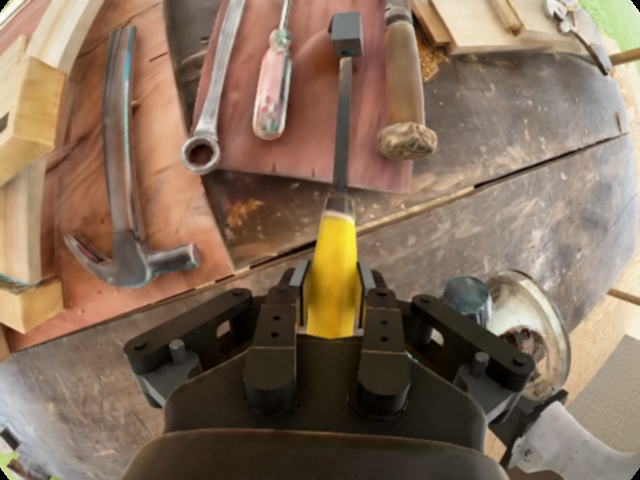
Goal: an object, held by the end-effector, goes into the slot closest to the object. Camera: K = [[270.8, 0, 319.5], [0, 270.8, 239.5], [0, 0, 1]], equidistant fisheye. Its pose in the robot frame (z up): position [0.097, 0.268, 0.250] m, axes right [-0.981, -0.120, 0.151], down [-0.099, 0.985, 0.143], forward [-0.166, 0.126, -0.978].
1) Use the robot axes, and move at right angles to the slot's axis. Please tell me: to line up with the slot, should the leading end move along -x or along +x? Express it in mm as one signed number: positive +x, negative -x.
0.2
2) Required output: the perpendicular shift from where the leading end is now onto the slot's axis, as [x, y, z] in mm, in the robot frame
[0.2, -0.4, 1.5]
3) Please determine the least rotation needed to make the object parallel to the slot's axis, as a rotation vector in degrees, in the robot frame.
[1, 0, 0]
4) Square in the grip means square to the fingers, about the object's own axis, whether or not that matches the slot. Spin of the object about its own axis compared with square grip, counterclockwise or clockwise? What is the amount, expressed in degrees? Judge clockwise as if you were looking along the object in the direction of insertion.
Hard to tell from this view: somewhere between 10° clockwise and 21° counterclockwise. A closer look or another angle would help.
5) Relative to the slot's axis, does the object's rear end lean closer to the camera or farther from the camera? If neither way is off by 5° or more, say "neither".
neither
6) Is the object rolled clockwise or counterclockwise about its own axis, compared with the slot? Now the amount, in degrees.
Can't tell exactly from this view: probably between 20° clockwise and 11° counterclockwise. I'd look again from closer, or from another side.
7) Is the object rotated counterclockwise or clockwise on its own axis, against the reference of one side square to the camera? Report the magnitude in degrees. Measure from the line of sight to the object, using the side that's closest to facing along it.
Can't tell exactly from this view: probably between 3° counterclockwise and 34° counterclockwise. A closer look or another angle would help.
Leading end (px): (346, 57)
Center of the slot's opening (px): (346, 52)
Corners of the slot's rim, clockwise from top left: (339, 51), (352, 50), (353, 54), (340, 55)
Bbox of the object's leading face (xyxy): [340, 56, 351, 58]
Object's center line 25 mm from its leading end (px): (345, 80)
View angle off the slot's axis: 42°
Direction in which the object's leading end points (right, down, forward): [0.07, -0.99, 0.12]
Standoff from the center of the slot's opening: 4.3 mm
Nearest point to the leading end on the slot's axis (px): (346, 56)
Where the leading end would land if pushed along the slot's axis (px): (346, 54)
